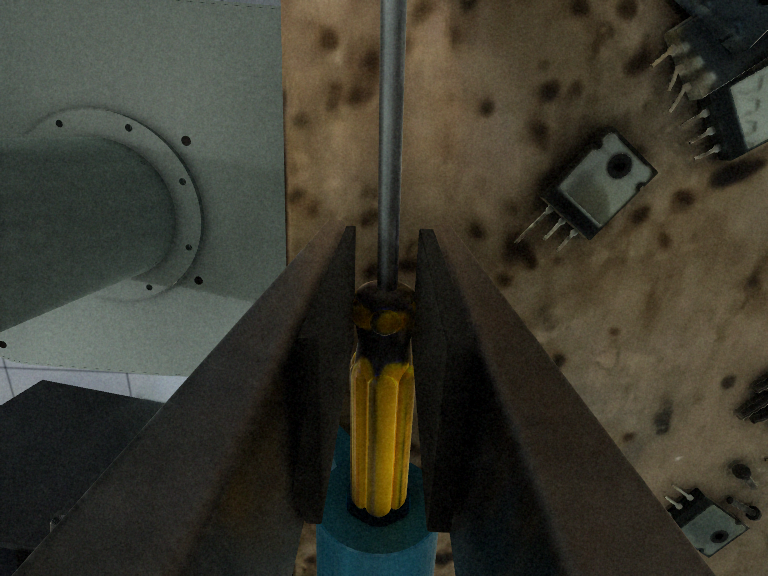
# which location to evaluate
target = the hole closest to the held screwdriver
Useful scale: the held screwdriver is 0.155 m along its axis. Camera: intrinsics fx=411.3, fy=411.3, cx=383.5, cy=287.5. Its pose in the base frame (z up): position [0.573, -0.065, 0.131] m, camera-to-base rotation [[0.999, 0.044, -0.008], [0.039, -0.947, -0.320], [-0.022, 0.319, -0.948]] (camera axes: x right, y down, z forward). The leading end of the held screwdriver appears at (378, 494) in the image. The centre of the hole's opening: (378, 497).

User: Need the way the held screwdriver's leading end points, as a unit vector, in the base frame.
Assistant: [0.01, -0.99, -0.12]
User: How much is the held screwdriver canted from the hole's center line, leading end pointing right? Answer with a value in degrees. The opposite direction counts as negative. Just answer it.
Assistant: 1
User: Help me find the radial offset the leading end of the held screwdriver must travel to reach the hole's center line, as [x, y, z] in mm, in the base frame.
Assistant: [0.0, 0.0, 0.1]
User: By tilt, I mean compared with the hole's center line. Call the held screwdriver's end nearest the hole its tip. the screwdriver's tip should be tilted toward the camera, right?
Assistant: yes
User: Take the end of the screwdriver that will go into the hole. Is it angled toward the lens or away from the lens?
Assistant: Away from the lens
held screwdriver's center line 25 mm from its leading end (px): (380, 431)
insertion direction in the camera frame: [-0.04, 0.95, 0.32]
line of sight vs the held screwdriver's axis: 38°
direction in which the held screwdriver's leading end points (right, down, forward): [-0.03, 0.90, 0.43]
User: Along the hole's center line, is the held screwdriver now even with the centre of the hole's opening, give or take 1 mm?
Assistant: yes
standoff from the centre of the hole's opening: 0.9 mm
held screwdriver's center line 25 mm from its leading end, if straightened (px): (381, 424)
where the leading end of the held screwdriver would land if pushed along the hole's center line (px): (378, 496)
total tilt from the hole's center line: 7°
